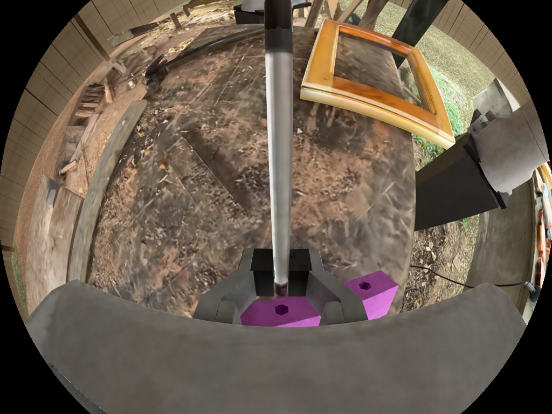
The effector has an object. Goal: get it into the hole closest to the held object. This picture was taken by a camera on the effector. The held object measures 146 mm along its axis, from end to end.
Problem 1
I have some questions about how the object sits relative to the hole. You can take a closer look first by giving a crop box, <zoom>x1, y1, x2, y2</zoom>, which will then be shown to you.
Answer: <zoom>220, 230, 330, 340</zoom>
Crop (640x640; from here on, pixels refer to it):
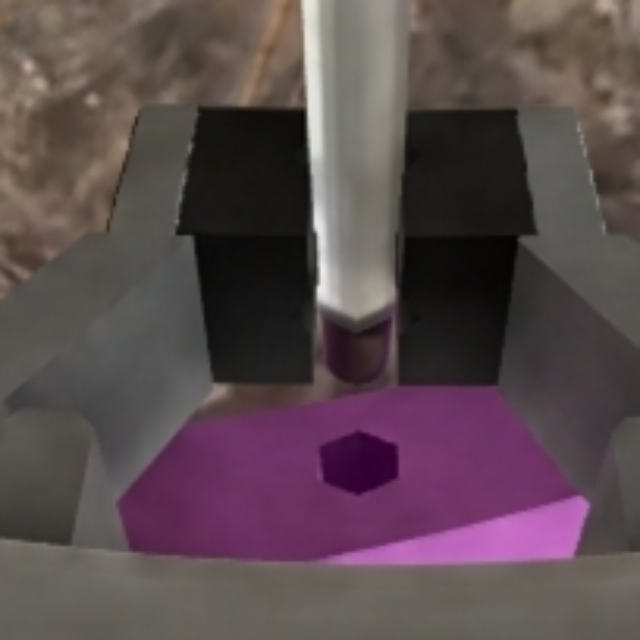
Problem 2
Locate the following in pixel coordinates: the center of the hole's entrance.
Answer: (358, 462)
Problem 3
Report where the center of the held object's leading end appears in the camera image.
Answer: (357, 361)
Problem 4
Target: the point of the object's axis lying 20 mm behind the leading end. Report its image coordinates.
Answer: (357, 254)
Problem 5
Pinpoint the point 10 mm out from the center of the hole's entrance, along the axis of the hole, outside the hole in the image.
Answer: (355, 402)
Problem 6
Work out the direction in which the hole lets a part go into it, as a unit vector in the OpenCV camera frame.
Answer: [0.04, 0.95, 0.31]
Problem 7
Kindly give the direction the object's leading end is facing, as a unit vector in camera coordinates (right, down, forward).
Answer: [0.02, 0.81, 0.58]
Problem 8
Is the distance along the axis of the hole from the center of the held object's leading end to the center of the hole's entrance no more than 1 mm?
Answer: No
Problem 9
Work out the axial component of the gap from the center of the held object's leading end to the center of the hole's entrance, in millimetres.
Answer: 16
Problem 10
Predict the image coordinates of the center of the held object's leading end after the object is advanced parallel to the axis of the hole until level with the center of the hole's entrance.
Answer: (360, 460)
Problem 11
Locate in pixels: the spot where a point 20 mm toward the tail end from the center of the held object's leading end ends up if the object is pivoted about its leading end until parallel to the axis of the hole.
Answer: (351, 208)
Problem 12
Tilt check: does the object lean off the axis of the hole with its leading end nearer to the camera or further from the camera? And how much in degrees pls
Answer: 17 degrees further
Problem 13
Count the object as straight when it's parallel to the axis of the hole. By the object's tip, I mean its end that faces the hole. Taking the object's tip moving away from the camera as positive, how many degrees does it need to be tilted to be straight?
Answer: -17°
